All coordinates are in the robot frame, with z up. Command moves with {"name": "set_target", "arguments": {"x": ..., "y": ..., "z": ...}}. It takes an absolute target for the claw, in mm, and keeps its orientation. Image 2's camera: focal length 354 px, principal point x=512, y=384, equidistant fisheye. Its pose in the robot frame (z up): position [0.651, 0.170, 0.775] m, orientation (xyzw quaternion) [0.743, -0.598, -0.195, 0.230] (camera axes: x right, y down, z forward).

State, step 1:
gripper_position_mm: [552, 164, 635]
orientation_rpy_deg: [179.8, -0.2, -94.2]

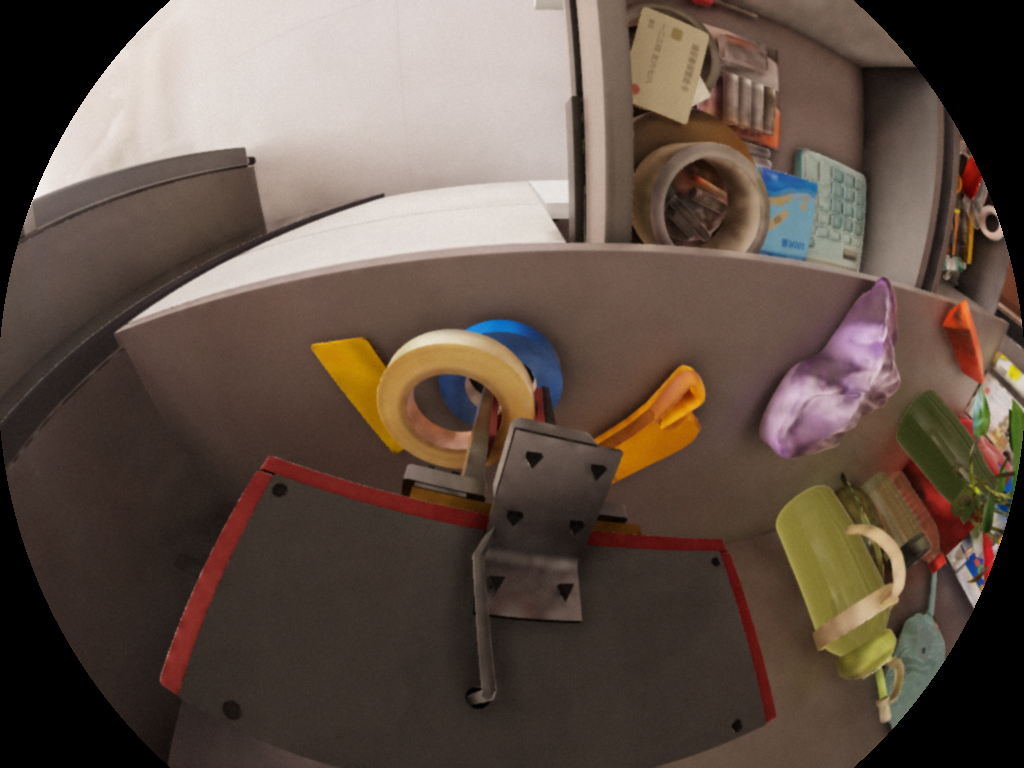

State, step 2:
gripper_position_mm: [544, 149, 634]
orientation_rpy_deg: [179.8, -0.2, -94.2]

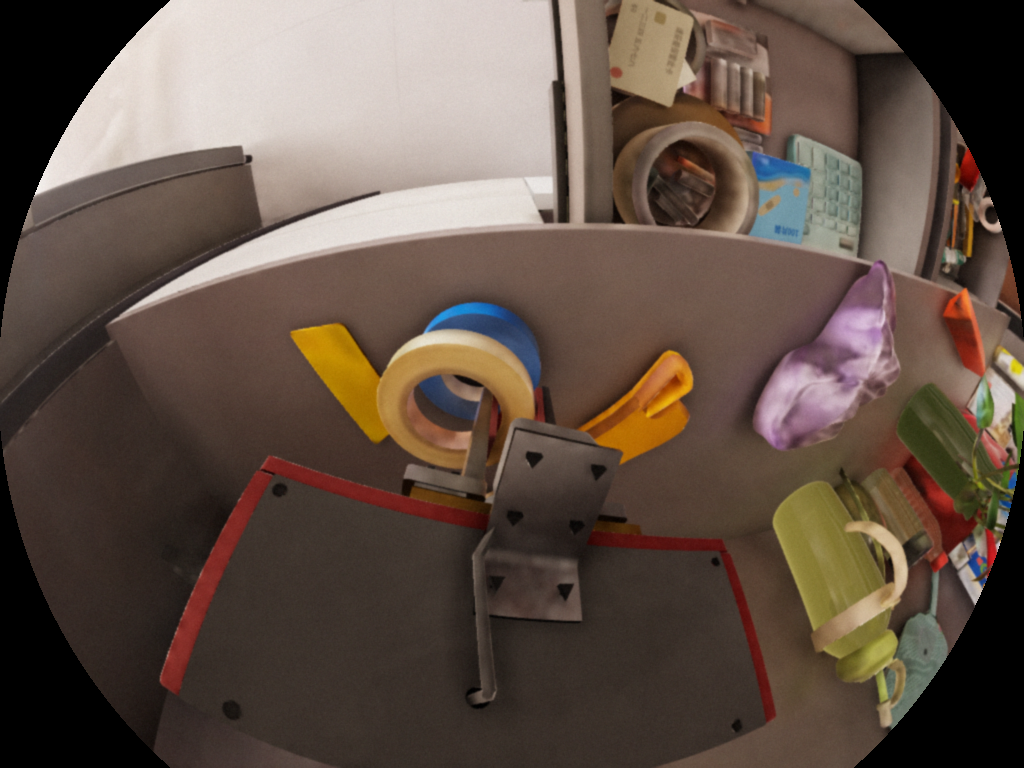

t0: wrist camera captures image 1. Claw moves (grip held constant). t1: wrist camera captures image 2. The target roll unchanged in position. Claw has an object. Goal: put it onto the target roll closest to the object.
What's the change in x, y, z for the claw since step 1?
[-8, -15, -1]
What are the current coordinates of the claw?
[544, 149, 634]
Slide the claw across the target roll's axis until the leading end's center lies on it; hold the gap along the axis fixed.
{"name": "set_target", "arguments": {"x": 540, "y": 142, "z": 634}}
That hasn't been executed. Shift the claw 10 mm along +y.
{"name": "set_target", "arguments": {"x": 544, "y": 159, "z": 634}}
